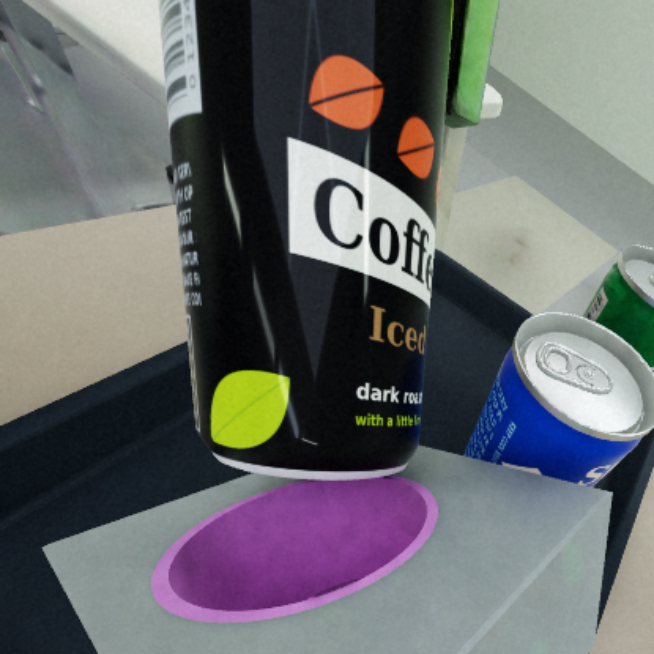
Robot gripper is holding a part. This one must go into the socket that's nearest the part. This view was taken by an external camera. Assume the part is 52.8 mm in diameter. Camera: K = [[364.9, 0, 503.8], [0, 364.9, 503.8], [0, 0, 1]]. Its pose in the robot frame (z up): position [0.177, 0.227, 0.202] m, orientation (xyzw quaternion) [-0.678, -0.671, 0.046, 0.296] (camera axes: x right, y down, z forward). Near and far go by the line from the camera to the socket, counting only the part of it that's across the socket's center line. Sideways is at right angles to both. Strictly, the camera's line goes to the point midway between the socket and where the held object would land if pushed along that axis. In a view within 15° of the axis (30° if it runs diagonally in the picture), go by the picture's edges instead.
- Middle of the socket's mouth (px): (312, 525)
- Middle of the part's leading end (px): (320, 459)
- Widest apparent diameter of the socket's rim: 267 px
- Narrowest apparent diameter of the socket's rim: 113 px
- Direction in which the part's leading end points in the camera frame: [-0.14, 0.95, 0.28]
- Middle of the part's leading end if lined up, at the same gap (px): (301, 494)
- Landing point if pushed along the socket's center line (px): (329, 487)
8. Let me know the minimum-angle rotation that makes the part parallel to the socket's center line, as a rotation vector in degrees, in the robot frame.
[10, 10, 10]
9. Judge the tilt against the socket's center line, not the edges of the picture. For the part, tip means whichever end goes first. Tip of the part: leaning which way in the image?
Left
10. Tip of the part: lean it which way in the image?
Right
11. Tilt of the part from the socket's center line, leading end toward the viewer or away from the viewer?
Toward
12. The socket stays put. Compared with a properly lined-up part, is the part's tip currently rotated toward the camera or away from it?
The tip is rotated 6° toward the camera.
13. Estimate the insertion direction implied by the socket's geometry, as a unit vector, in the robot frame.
[0.54, 0.27, -0.79]
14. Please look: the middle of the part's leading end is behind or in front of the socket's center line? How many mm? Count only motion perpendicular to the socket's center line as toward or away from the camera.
Behind, 20 mm
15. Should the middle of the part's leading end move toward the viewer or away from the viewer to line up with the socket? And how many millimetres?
Toward, 20 mm
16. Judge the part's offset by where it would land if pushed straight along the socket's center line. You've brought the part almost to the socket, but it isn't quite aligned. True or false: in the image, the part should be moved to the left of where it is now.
True
